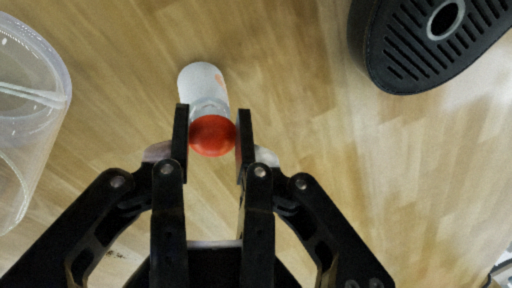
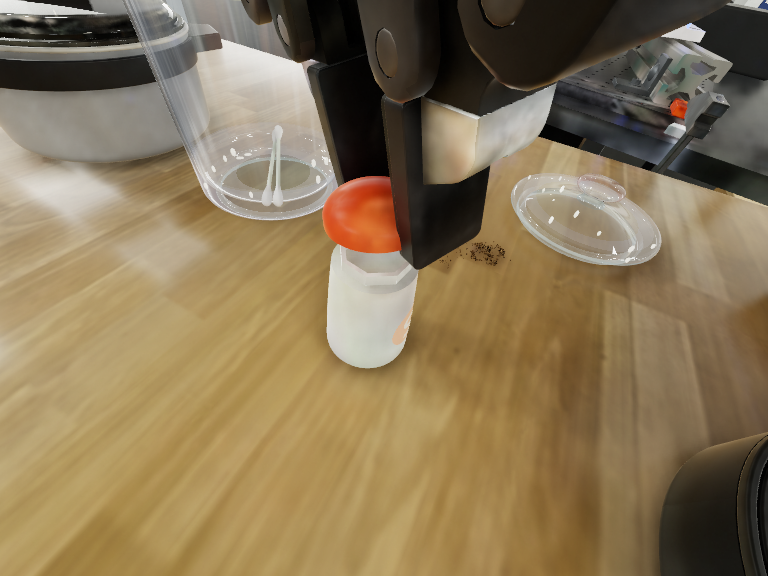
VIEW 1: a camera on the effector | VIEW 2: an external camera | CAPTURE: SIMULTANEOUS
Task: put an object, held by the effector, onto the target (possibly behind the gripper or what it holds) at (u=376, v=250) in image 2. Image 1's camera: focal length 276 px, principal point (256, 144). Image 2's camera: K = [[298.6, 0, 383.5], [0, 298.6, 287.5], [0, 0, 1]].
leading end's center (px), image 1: (212, 134)
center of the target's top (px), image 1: (209, 120)
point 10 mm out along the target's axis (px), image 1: (211, 130)
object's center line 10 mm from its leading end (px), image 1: (212, 145)
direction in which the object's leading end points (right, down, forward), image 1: [-0.13, -0.66, 0.74]
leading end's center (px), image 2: (376, 221)
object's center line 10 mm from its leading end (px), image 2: (376, 187)
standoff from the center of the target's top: 12 mm
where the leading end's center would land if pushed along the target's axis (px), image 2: (373, 252)
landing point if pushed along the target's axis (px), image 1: (210, 122)
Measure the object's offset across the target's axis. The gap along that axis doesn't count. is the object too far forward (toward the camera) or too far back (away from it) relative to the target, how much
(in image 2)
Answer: too far forward, 2 mm
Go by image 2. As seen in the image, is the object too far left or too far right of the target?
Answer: Too far left
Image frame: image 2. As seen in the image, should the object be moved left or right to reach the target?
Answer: Right
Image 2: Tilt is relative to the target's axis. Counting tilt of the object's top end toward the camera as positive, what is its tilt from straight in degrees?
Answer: -4°
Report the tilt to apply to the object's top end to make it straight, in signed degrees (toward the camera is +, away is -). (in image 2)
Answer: +4°
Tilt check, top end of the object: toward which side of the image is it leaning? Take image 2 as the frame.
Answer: Left
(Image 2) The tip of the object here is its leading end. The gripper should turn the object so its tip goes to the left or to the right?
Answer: So the tip goes to the left.
